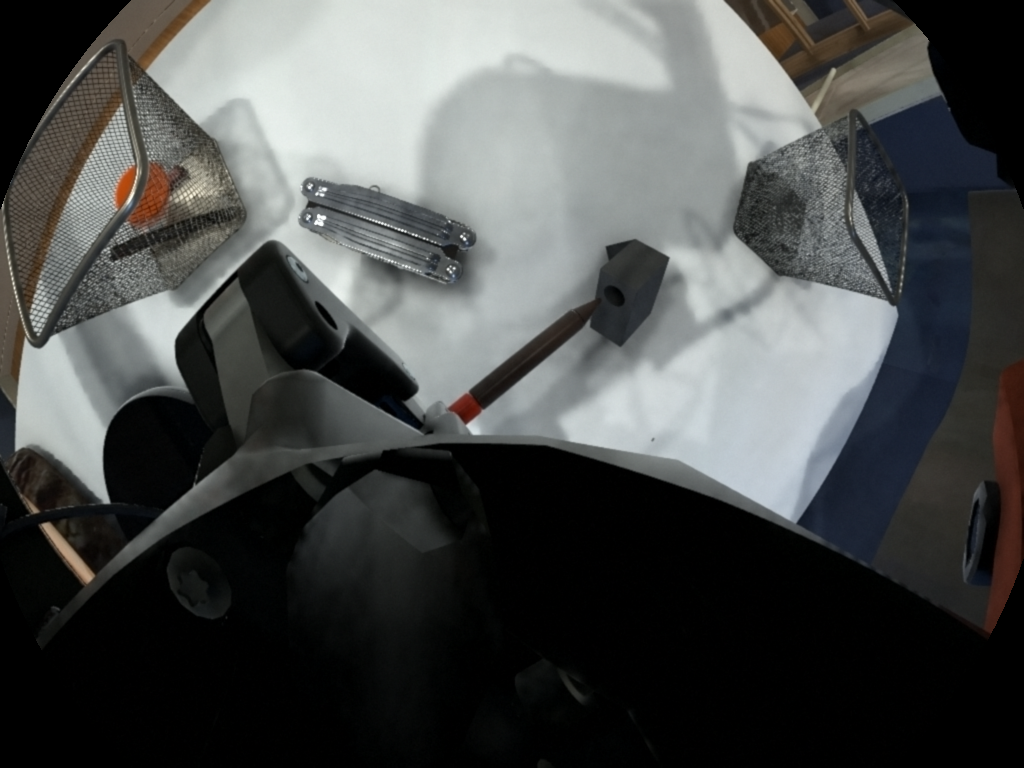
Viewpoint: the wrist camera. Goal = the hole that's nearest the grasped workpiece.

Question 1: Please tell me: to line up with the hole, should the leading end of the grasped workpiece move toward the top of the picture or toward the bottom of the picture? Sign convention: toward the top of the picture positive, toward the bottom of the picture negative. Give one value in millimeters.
-3.4
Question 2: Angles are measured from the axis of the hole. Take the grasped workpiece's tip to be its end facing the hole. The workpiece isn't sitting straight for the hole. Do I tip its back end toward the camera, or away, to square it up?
Toward
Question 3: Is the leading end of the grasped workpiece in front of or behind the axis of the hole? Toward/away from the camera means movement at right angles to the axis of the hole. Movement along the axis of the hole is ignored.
behind
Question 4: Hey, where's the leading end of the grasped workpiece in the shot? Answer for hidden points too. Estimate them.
(600, 299)
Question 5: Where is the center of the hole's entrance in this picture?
(614, 296)
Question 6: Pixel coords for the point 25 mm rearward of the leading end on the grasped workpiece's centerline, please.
(562, 329)
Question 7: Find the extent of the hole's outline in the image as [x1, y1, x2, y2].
[603, 285, 624, 306]
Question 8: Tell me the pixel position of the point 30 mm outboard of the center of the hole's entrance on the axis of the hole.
(576, 332)
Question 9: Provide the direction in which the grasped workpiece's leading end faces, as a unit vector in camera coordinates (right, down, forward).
[0.75, -0.62, 0.21]
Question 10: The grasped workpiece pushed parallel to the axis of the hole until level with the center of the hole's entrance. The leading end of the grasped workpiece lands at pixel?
(606, 293)
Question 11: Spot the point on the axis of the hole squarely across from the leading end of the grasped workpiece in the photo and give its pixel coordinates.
(608, 301)
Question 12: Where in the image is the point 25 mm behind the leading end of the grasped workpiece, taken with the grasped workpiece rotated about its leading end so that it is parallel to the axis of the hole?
(567, 329)
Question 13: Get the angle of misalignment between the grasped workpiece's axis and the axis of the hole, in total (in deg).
9
